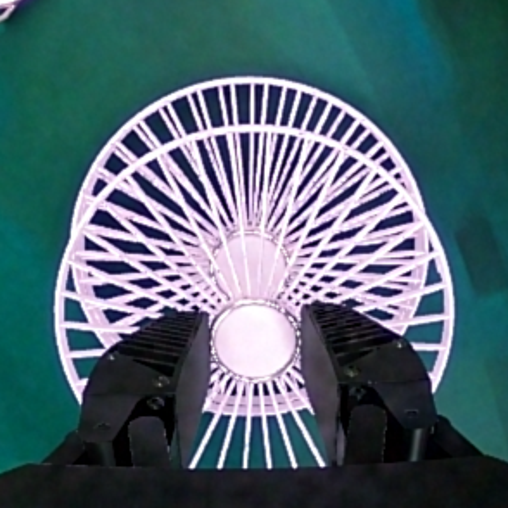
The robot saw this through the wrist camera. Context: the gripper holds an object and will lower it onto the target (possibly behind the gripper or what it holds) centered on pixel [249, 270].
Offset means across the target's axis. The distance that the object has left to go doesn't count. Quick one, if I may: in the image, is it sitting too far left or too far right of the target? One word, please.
right
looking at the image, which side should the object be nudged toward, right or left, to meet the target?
left
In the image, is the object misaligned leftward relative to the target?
No
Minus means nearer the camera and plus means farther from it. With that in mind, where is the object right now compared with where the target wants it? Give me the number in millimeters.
+15.2 mm
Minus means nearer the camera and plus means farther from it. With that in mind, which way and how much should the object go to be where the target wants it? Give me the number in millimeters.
-15.2 mm
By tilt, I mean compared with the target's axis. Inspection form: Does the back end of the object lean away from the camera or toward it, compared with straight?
The back end leans 5° toward the camera.
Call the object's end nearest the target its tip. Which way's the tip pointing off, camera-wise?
Away from the camera.
